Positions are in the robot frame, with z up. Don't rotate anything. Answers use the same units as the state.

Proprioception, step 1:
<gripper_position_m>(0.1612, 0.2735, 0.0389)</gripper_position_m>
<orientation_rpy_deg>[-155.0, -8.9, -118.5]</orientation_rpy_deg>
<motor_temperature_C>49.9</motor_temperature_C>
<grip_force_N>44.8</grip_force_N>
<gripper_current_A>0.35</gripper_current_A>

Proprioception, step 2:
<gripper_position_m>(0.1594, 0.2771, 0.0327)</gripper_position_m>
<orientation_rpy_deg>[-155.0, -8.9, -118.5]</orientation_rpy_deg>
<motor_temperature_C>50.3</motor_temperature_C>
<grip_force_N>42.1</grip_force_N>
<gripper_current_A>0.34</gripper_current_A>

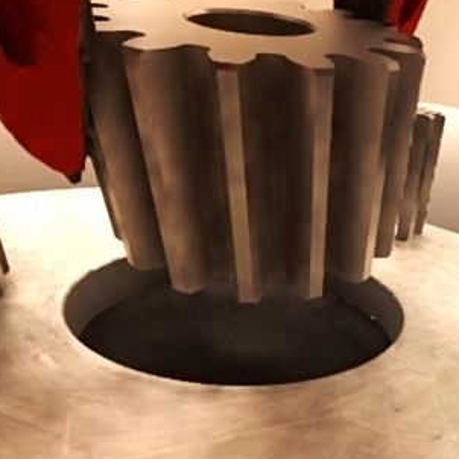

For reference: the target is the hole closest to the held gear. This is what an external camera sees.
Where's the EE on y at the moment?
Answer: 0.2771 m
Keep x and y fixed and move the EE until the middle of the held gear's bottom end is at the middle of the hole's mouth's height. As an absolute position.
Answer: (0.1594, 0.2771, 0.0232)
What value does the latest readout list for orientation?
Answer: [-155.0, -8.9, -118.5]
